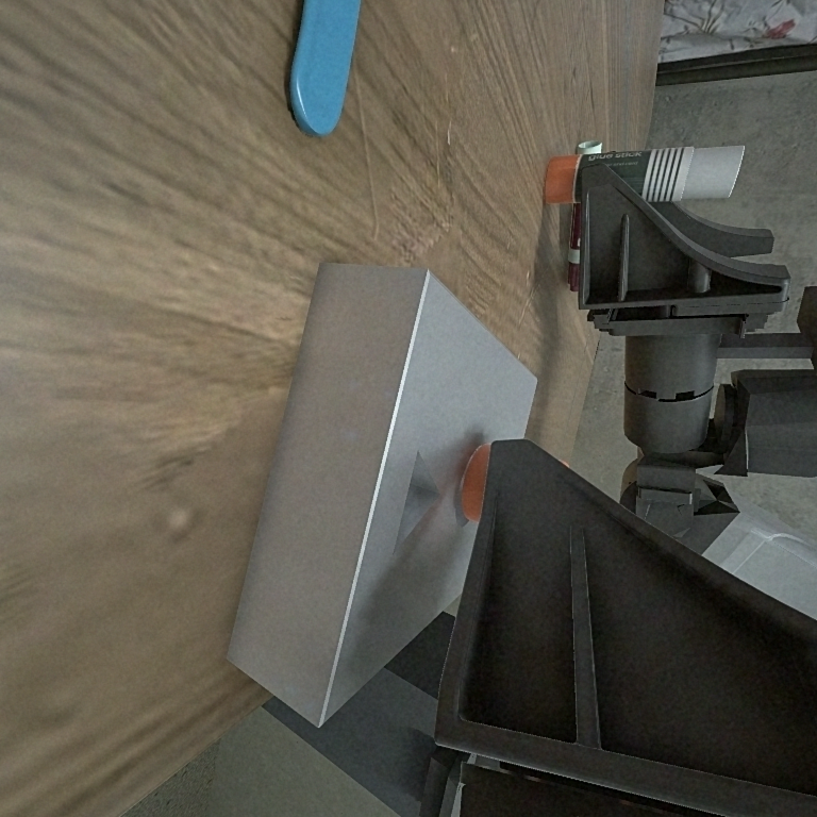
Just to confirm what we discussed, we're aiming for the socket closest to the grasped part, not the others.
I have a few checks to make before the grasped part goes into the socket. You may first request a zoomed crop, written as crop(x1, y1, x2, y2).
crop(390, 320, 600, 530)
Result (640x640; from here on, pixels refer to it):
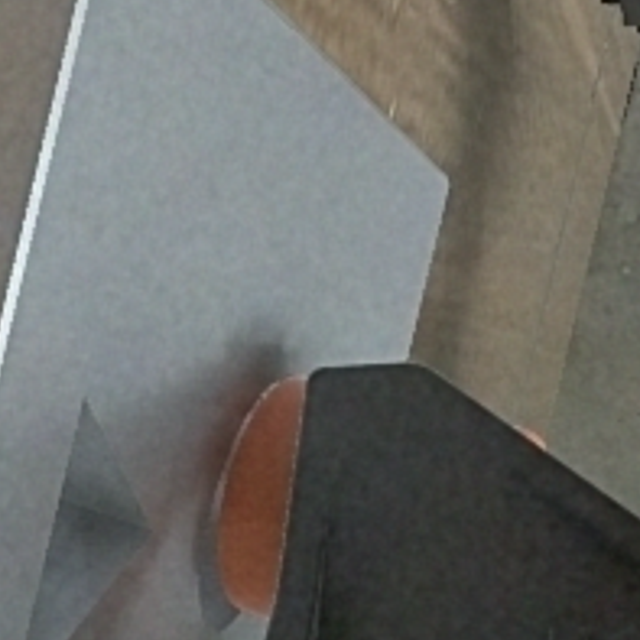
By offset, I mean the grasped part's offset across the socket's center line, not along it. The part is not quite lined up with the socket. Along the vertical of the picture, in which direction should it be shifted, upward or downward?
Downward
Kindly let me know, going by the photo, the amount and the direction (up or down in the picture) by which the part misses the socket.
Up, 2.3 mm
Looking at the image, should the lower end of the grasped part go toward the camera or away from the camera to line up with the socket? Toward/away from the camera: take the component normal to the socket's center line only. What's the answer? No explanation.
Away
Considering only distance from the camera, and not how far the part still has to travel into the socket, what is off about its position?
It is too close to the camera
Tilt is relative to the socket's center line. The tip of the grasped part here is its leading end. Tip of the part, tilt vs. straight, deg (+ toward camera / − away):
-7.7°
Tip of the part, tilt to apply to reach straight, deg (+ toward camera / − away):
7.7°
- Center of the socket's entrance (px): (252, 506)
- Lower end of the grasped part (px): (275, 492)
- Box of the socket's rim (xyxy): [199, 381, 298, 631]
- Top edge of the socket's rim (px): (287, 383)
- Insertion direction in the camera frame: [-0.86, -0.21, 0.46]
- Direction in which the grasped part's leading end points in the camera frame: [-0.81, -0.17, 0.57]
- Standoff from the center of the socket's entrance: 4.5 mm
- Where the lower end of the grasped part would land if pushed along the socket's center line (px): (238, 480)
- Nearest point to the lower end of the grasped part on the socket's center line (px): (287, 517)
